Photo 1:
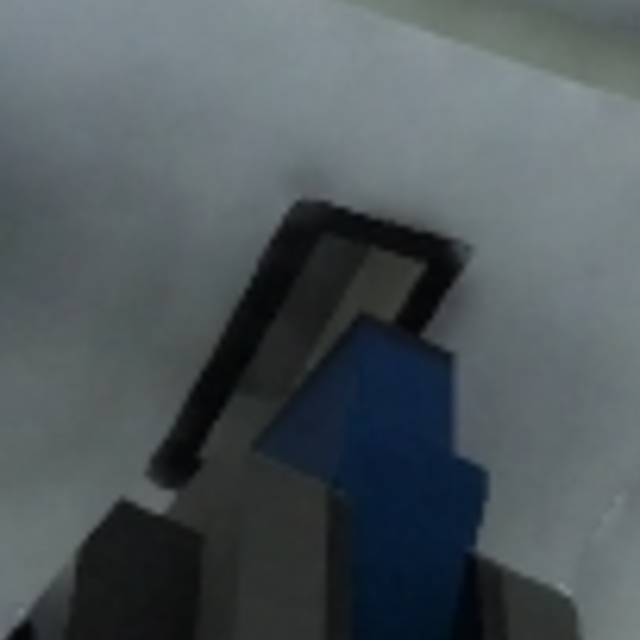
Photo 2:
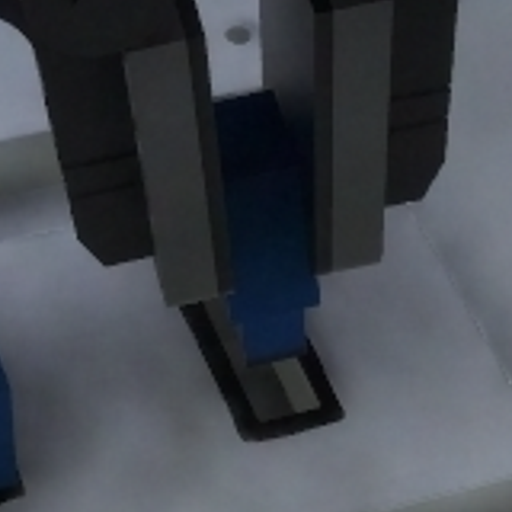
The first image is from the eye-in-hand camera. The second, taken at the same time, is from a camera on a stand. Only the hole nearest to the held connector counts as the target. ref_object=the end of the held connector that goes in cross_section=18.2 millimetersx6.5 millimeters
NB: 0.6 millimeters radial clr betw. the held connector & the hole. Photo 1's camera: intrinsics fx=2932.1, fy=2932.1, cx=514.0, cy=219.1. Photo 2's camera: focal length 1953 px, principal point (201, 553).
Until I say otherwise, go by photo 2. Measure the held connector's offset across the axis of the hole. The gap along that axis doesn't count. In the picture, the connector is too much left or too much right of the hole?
Too much left

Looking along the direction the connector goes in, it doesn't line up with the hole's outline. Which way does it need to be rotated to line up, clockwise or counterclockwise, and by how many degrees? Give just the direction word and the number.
counterclockwise 6

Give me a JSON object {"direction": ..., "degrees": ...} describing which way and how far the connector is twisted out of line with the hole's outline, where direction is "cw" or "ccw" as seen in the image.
{"direction": "cw", "degrees": 6}

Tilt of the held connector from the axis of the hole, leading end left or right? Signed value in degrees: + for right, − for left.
5

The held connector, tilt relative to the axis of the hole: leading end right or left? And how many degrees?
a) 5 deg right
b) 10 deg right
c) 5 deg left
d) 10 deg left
a

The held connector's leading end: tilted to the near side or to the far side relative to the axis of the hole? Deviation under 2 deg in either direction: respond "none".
Far side

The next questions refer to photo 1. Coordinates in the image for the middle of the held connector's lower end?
(328, 428)

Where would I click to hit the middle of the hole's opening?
(310, 365)

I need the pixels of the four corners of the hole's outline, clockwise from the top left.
(322, 231), (433, 265), (299, 491), (191, 463)

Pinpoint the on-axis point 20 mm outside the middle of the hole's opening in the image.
(357, 586)

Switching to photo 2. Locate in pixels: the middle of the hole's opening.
(260, 350)

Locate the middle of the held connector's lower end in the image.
(254, 293)

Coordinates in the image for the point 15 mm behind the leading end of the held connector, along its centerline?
(248, 205)

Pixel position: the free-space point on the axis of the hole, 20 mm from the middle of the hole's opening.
(271, 217)

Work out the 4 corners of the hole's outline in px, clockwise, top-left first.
(199, 296), (262, 281), (324, 406), (258, 422)

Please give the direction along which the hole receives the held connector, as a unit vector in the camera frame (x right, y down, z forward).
[-0.03, 0.59, 0.81]

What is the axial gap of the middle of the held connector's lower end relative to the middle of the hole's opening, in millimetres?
7.8

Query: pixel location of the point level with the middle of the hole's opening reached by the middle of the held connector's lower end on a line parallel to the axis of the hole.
(250, 342)

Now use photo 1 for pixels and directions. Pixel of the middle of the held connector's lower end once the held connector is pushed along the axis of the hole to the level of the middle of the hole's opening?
(310, 347)
